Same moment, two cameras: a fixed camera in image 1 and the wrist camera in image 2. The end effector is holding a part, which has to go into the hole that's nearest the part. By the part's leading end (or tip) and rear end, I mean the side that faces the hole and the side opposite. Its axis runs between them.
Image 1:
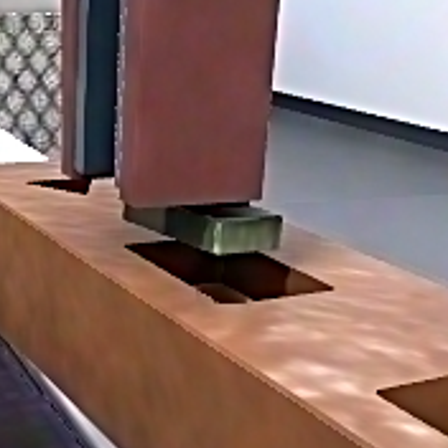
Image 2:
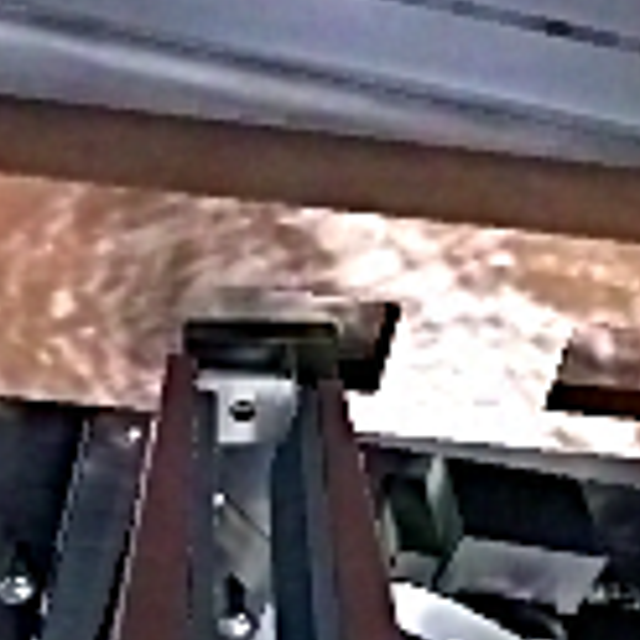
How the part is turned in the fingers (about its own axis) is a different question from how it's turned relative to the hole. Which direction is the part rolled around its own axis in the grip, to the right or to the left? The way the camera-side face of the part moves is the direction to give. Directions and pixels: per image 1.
right
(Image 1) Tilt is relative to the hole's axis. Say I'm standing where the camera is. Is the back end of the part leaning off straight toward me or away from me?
Away
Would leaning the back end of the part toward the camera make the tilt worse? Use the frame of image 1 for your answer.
No
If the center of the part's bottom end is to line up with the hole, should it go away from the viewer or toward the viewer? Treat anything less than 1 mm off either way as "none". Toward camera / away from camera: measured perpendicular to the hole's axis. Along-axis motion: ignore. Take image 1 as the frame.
toward
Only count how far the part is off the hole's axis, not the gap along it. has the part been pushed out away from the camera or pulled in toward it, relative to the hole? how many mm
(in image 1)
pushed out away from the camera, 5.0 mm
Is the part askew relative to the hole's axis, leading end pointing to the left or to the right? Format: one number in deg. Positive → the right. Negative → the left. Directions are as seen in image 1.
-2
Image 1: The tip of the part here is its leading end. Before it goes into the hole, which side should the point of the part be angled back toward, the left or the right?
It should be angled back toward the right.
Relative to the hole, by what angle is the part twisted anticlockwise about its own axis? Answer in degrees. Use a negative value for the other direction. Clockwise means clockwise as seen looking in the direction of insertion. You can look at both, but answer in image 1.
7
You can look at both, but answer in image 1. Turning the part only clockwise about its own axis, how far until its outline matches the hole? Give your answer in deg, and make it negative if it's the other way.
7
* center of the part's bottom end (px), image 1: (198, 233)
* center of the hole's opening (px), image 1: (223, 265)
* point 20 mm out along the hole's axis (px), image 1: (229, 133)
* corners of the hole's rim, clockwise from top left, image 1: (121, 245), (222, 234), (339, 289), (224, 305)
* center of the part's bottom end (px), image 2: (259, 354)
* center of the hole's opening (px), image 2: (298, 341)
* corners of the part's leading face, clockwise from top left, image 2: (184, 319), (337, 320), (332, 388), (184, 386)
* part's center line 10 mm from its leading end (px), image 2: (261, 395)
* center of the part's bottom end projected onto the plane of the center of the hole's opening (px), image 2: (258, 340)
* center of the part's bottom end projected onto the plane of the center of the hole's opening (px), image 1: (197, 254)
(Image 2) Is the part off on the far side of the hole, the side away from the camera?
No
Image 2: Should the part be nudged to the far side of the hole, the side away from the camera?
Yes
